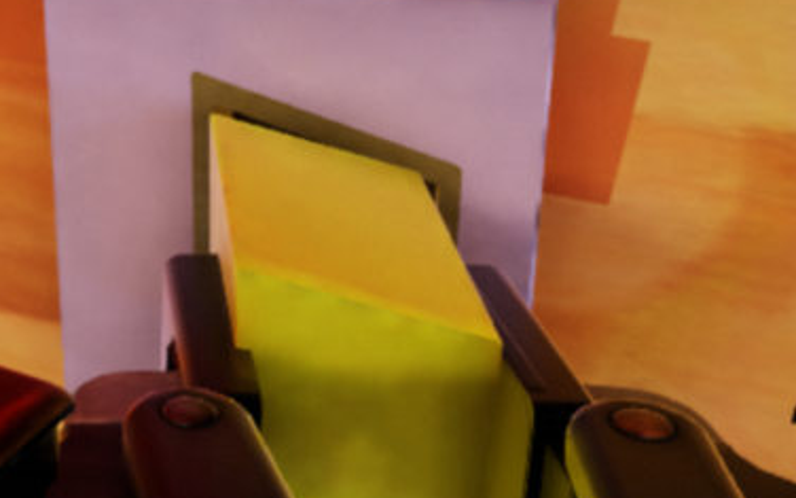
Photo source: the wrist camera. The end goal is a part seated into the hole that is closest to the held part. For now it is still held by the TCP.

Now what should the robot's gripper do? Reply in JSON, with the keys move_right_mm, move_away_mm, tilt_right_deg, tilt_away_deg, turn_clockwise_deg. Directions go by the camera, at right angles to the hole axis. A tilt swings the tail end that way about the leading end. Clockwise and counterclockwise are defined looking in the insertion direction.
{"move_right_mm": 1.2, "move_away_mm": 2.8, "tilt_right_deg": -12, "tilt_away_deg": 4, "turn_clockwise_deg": 0}
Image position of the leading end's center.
[312, 274]
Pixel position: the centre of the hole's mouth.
[321, 277]
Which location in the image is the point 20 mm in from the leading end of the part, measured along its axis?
[335, 360]
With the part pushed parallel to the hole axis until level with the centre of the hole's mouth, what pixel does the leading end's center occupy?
[315, 258]
